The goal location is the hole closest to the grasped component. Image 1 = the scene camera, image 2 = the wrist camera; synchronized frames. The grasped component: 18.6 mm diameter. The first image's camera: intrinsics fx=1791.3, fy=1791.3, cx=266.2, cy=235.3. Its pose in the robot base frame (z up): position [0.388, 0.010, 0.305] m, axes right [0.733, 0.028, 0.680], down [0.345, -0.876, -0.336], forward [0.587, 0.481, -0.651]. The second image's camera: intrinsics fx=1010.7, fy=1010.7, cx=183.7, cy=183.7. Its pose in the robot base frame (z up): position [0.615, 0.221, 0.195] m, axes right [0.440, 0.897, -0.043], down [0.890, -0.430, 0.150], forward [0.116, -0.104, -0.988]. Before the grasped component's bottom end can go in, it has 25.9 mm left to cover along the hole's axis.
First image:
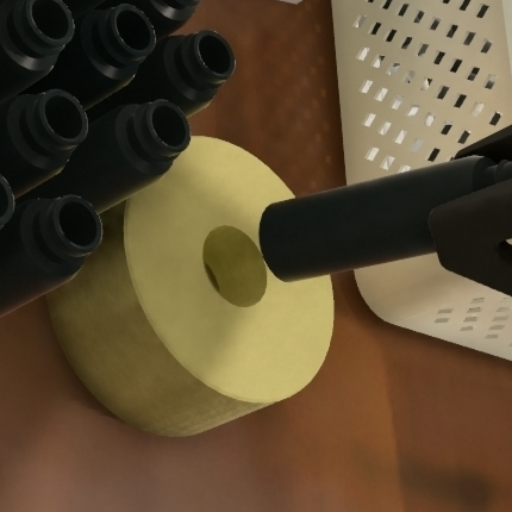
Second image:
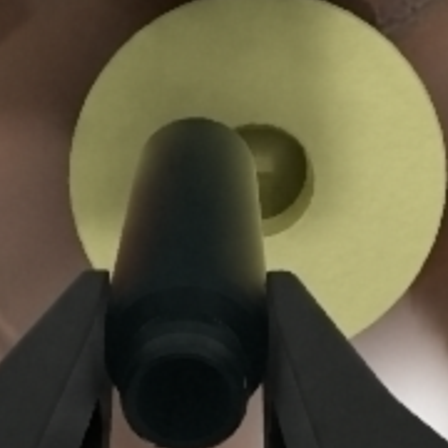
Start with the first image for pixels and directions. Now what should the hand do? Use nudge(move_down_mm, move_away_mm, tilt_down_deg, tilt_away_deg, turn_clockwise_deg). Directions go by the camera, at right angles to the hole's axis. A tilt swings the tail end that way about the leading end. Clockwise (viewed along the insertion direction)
nudge(0.3, 11.4, -11, -6, 0)
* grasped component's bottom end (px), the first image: (280, 243)
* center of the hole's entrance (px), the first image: (235, 266)
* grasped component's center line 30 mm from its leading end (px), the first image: (391, 218)
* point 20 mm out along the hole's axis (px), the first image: (291, 238)
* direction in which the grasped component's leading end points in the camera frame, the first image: [-0.81, 0.18, 0.56]
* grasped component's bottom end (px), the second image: (195, 172)
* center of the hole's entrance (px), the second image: (256, 181)
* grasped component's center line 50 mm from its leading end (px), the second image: (187, 332)
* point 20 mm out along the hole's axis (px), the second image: (259, 199)
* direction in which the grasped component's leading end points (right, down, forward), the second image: [0.03, -0.36, 0.93]
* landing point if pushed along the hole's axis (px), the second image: (200, 153)
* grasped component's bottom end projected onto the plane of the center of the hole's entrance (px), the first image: (206, 279)
